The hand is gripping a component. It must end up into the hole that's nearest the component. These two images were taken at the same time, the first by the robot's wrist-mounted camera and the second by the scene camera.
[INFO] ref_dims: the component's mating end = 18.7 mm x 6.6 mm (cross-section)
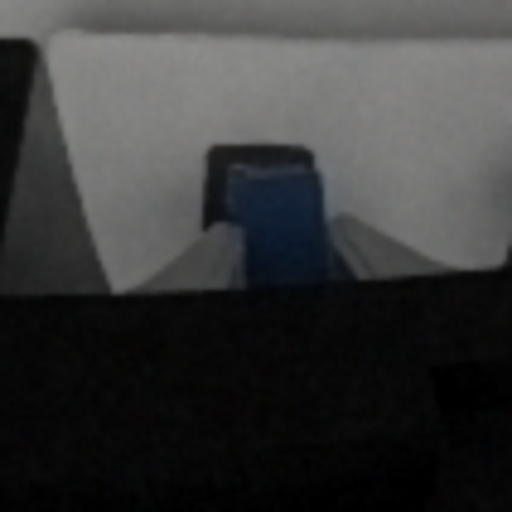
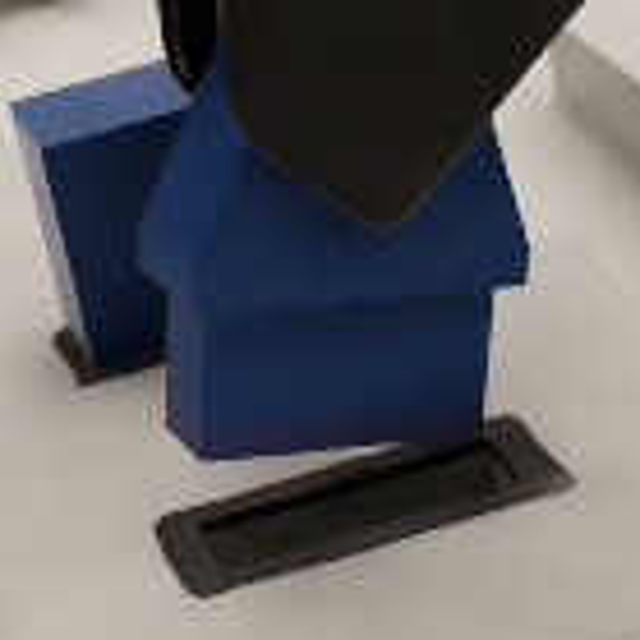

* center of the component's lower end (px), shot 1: (283, 246)
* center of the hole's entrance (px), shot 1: (257, 250)
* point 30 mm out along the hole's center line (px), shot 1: (255, 254)
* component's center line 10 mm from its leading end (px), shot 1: (286, 270)
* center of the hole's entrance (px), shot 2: (357, 504)
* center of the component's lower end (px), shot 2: (324, 430)
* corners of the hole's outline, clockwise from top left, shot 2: (193, 525), (488, 436), (525, 482), (220, 575)
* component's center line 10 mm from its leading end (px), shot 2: (332, 272)
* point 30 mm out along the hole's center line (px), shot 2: (256, 27)
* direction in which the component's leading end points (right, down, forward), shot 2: [-0.05, 0.88, 0.48]
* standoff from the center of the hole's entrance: 4.0 mm
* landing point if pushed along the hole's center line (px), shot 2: (337, 488)
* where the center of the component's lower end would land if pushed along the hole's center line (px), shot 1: (283, 246)

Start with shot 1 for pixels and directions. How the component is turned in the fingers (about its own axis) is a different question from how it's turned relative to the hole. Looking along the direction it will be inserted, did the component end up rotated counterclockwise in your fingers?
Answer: Yes

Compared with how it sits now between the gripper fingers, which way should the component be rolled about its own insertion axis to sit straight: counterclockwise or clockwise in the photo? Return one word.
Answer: clockwise

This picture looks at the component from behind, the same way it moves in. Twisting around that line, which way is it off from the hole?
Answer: Counterclockwise.

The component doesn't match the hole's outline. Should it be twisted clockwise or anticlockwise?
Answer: clockwise

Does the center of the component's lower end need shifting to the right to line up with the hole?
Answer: no

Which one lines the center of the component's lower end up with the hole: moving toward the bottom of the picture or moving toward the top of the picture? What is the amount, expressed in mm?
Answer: 0.5 mm down

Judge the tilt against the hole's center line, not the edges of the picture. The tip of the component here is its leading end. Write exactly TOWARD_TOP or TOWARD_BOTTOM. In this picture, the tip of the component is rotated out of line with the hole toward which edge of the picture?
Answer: TOWARD_TOP

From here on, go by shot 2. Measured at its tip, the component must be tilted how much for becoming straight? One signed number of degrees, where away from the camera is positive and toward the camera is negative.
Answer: +4°

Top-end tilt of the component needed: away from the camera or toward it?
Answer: The top end needs tilting 4° toward the camera.
